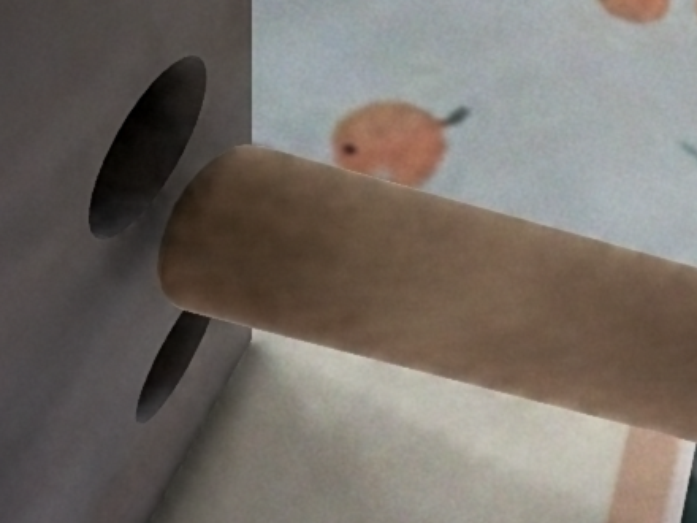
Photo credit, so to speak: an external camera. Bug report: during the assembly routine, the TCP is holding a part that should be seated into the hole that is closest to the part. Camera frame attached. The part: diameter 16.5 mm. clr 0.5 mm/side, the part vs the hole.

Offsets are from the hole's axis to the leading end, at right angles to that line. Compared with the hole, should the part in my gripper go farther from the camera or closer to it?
It should go closer to the camera.
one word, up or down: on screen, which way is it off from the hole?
down
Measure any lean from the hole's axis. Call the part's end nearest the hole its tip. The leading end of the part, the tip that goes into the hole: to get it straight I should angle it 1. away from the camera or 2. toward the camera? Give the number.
2
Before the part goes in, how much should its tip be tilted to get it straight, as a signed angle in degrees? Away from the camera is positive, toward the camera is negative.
-4°
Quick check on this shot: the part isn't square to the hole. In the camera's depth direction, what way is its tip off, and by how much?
Away from the camera, 4°
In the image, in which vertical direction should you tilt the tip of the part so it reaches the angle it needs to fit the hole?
Up
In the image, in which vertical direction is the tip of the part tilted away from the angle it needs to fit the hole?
Down
